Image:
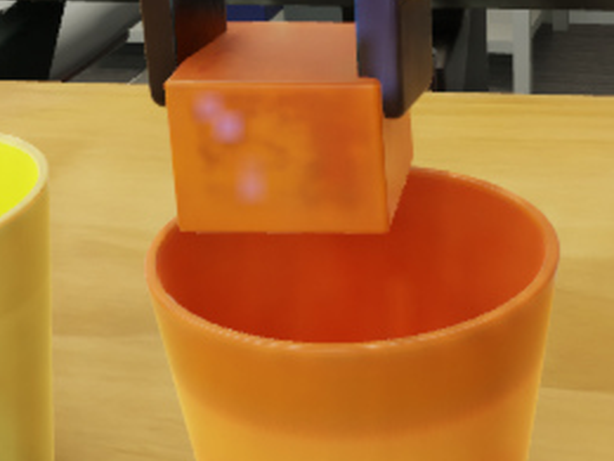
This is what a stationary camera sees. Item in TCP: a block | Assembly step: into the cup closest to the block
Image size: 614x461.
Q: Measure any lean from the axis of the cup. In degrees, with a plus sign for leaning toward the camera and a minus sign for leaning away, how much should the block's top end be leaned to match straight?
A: +1.6°
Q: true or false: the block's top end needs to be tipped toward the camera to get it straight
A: true
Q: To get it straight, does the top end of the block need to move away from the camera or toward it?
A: Toward
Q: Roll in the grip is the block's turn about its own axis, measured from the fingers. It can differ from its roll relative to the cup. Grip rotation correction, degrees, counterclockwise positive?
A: -9.8°
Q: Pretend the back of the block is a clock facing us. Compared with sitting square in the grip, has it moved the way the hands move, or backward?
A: It has moved backward, 9.8°.
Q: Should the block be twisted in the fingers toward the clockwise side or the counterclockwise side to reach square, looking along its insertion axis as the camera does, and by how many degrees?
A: the clockwise side, 9.8 degrees
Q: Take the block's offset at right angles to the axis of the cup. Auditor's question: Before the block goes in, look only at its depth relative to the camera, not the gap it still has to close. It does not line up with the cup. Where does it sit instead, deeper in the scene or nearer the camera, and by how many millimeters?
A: Nearer the camera, 2.9 mm
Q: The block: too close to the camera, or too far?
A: Too close
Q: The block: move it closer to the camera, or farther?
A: Farther
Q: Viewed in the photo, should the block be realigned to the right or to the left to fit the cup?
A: Right
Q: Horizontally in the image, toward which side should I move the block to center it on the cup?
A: The right.
